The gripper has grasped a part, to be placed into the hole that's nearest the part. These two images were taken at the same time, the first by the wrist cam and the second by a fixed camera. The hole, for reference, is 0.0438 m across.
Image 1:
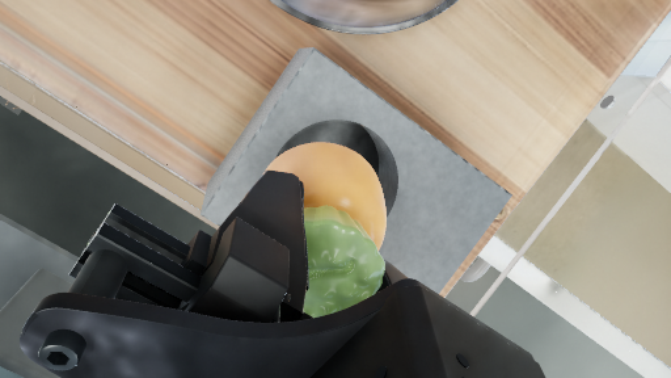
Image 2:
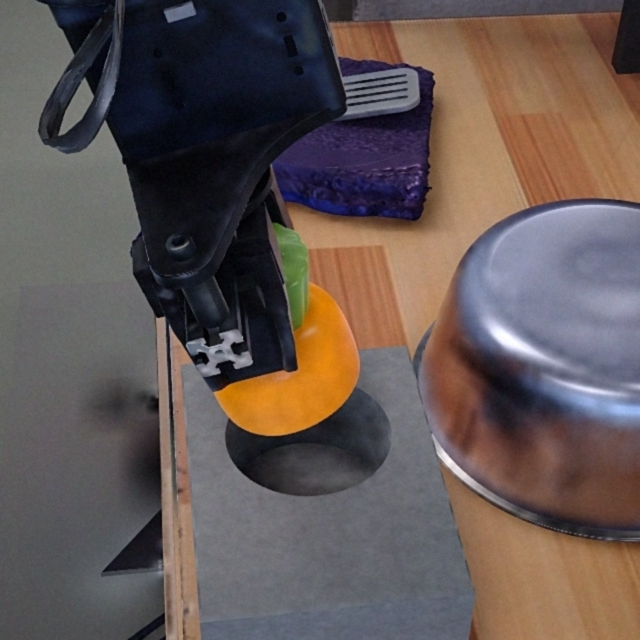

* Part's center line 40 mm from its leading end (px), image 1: (321, 278)
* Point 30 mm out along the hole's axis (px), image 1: (352, 210)
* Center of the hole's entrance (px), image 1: (335, 186)
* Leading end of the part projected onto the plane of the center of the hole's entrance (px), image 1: (313, 186)
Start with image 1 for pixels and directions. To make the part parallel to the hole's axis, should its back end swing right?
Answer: Yes
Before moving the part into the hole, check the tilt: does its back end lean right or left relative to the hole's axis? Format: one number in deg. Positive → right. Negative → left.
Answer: -7
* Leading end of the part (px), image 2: (290, 380)
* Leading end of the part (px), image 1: (319, 197)
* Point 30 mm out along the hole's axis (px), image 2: (309, 349)
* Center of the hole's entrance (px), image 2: (308, 433)
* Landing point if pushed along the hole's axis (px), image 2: (290, 418)
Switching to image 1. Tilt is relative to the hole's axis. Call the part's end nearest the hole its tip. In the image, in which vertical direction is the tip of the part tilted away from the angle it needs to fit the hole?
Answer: Up
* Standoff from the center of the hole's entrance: 14.3 mm
